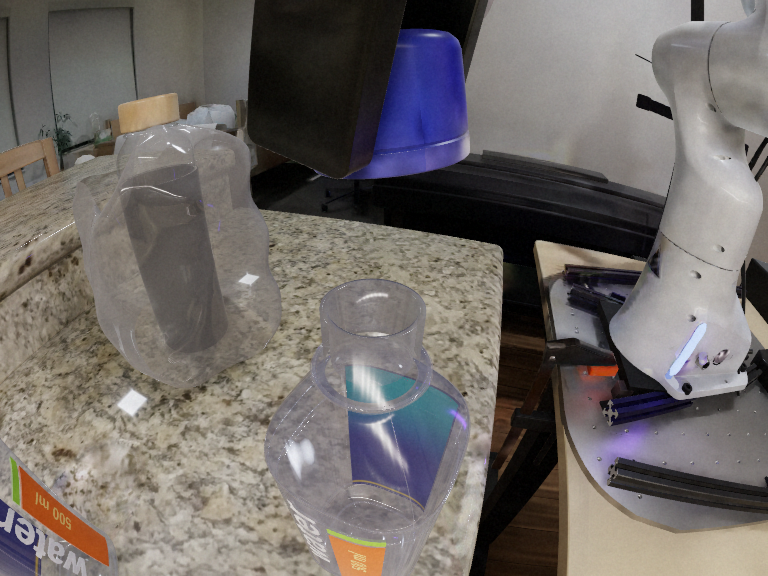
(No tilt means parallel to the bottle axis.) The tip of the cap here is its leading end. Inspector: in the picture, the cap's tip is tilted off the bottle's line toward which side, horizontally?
Right
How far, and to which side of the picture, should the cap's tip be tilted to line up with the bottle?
9° to the left
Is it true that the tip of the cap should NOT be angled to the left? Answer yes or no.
no
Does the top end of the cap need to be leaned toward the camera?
No
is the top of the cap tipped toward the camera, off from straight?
yes
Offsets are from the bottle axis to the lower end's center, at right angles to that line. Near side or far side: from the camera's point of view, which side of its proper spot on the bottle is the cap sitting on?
Far side
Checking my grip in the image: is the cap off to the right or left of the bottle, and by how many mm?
Right, 2.7 mm
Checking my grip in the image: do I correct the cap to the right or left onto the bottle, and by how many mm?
Left, 2.7 mm
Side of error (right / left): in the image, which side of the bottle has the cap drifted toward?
Right
